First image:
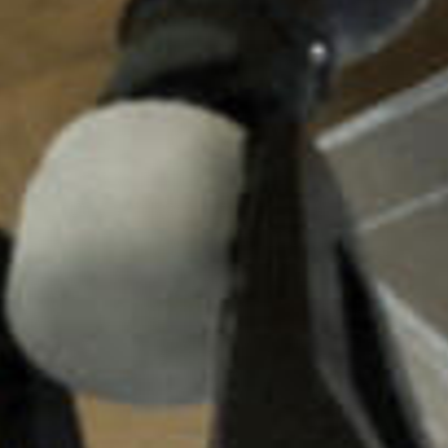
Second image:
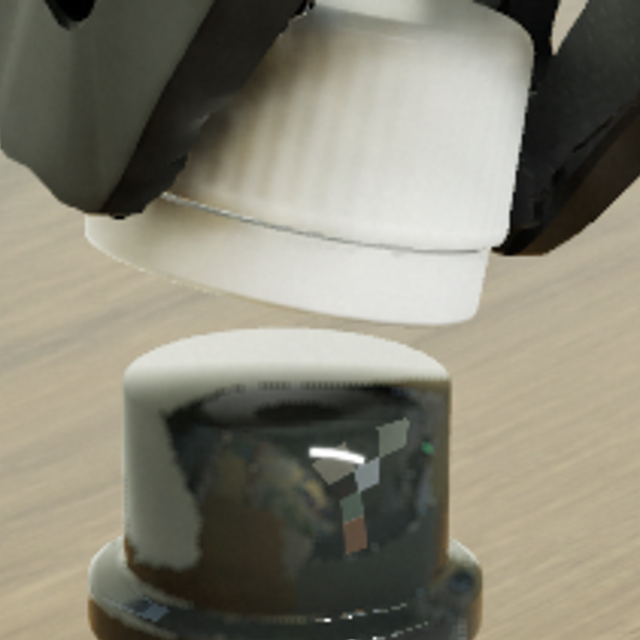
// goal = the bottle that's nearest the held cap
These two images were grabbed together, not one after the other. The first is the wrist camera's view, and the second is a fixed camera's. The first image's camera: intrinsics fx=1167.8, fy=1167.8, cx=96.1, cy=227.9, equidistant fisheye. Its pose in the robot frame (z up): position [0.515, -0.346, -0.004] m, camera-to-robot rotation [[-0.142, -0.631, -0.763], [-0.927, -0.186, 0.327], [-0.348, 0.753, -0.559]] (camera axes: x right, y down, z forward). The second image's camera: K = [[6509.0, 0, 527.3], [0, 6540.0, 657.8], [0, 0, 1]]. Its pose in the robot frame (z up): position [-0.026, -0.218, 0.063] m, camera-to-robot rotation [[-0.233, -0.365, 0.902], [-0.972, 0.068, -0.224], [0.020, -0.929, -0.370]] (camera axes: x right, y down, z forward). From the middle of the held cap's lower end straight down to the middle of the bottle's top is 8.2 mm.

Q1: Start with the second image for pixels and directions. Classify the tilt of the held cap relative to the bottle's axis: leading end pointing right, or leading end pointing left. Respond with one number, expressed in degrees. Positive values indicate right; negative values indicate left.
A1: -11.5
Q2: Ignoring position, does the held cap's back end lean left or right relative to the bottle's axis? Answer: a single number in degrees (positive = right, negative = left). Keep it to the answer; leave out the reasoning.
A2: 11.5
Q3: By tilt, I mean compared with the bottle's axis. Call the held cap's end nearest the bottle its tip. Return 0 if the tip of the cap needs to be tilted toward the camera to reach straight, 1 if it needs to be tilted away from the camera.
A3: 1
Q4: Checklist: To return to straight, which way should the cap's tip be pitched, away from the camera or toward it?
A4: The tip should be pitched 8.7° away from the camera.
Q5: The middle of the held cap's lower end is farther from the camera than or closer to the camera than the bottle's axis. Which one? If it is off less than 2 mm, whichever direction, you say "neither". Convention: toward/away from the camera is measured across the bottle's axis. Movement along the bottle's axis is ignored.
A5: neither
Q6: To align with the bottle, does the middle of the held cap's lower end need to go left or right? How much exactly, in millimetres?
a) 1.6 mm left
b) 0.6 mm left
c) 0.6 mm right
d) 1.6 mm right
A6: c
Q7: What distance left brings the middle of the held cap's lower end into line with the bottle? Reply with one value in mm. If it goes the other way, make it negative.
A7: -0.6
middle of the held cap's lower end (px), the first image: x=161, y=194
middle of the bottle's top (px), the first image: x=188, y=142
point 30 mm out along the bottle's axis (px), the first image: x=103, y=342
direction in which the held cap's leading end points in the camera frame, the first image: [0.14, -0.71, 0.69]
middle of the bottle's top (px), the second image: x=286, y=381
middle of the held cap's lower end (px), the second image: x=279, y=276
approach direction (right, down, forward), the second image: [-0.02, 0.93, 0.37]
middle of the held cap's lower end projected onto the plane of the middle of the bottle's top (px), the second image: x=278, y=384
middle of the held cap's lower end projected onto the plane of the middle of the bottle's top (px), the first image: x=183, y=144
